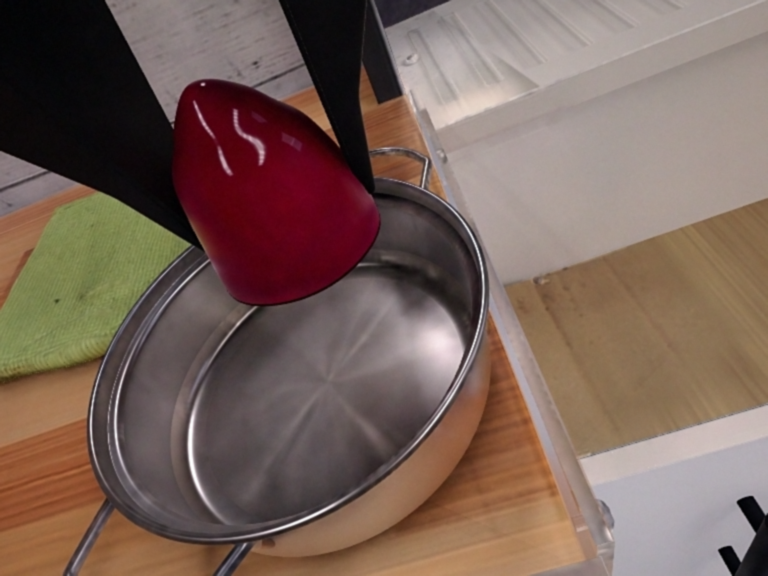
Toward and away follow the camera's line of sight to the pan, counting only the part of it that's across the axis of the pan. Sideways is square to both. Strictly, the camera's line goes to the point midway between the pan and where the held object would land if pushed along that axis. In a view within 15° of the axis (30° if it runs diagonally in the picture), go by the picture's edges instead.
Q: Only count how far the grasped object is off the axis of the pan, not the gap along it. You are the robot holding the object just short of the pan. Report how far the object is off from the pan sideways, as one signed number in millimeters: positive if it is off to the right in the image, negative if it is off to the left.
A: +14.3 mm

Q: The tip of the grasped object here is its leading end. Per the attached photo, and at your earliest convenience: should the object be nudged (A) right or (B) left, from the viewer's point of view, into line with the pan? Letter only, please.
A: B

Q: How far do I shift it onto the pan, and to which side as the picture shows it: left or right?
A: 14.3 mm to the left

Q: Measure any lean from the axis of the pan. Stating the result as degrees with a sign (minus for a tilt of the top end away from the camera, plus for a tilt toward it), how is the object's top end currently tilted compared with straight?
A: -1.9°

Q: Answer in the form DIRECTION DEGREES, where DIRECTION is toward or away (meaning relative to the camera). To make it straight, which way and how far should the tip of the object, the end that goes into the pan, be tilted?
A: away 1.9

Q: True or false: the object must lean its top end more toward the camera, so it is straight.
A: True

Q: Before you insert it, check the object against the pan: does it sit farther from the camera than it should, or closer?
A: Farther

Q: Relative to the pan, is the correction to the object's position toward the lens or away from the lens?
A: Toward the lens
